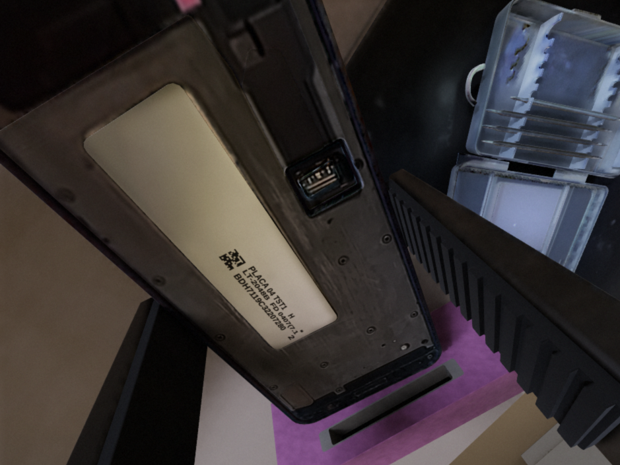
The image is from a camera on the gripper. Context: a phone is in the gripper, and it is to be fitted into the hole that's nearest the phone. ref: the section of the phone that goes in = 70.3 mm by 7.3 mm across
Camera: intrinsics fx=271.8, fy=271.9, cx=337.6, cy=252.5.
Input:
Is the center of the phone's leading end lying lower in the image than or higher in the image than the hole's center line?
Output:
Lower
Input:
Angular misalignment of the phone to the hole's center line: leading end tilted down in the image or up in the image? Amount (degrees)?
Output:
8.9 deg down
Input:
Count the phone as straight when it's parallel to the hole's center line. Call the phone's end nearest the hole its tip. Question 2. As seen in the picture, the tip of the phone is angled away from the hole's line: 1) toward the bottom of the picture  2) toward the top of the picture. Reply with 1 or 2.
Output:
1
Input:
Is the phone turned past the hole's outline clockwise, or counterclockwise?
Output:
clockwise
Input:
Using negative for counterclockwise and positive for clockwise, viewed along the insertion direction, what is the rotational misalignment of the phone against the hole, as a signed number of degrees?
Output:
+1.5°
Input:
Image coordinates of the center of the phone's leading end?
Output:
(370, 387)
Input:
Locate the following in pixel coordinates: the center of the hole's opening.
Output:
(388, 404)
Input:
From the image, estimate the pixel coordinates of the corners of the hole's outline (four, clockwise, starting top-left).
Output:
(328, 429), (444, 364), (453, 378), (332, 445)
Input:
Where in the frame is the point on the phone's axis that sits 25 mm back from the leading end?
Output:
(349, 356)
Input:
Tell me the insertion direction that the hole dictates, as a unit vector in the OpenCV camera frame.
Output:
[0.42, 0.65, 0.64]
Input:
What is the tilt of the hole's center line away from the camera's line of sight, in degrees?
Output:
21.8
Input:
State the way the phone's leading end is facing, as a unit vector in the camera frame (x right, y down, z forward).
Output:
[0.40, 0.75, 0.53]
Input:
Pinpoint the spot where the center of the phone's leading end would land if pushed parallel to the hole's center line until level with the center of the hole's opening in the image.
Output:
(390, 407)
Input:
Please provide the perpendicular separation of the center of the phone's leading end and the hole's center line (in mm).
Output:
1.5
